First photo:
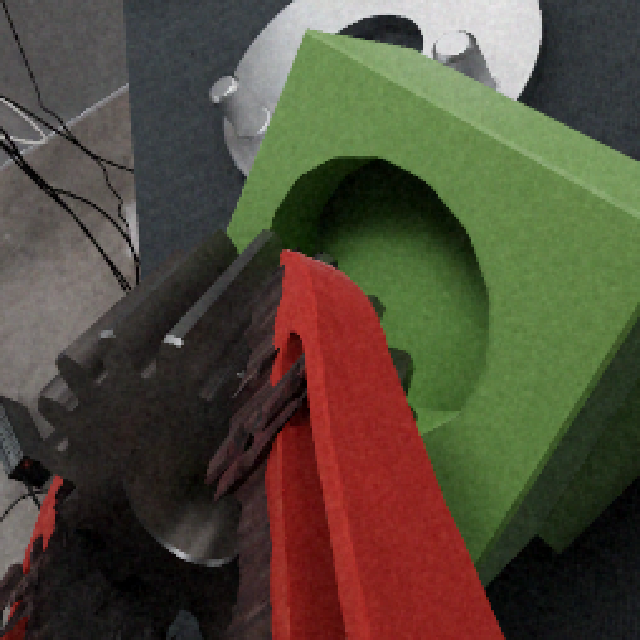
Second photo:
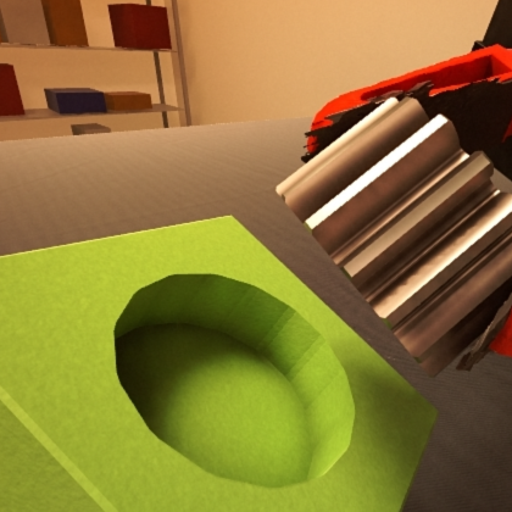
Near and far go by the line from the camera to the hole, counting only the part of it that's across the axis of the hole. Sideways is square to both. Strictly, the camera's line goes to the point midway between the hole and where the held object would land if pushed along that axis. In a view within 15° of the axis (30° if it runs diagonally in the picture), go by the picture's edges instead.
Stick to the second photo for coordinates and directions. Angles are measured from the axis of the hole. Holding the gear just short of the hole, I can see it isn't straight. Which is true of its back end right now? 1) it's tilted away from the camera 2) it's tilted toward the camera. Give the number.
1
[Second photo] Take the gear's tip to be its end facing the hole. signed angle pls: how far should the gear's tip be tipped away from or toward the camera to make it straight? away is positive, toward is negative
+25°
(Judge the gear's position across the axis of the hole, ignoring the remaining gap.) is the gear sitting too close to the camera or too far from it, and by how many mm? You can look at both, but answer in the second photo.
too far from the camera, 3.6 mm
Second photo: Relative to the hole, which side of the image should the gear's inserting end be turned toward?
Right
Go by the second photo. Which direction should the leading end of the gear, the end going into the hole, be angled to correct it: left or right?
right
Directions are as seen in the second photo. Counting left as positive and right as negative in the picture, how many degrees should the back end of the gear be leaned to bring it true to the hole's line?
11°
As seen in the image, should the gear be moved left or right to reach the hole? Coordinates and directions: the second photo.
Left
